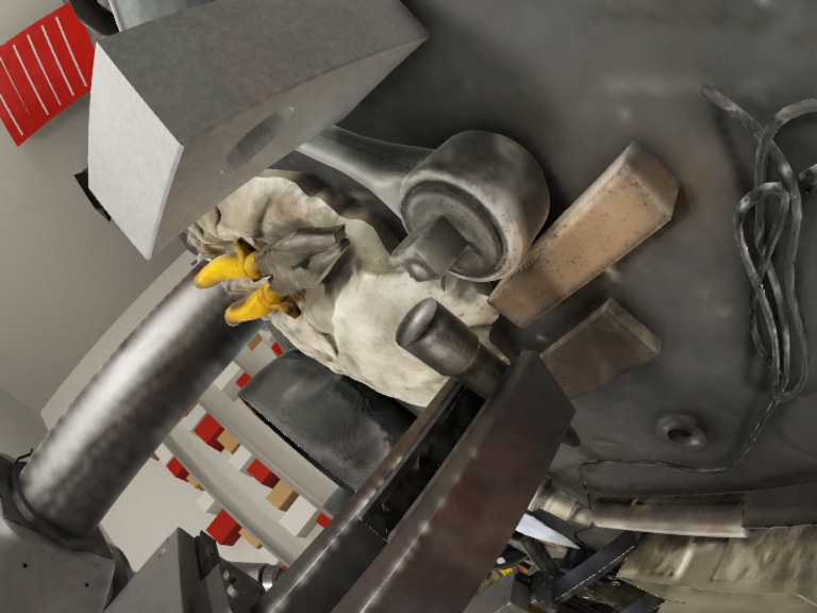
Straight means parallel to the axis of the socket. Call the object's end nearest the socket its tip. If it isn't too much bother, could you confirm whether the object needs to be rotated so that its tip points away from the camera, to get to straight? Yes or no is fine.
Yes
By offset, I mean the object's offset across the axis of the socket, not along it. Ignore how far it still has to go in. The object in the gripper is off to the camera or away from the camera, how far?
Away from the camera, 4 mm.
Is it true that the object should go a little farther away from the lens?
No
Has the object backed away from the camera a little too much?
Yes
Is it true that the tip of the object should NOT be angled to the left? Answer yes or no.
yes
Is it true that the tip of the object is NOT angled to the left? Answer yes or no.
no
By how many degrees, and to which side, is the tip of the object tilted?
10.2° to the left
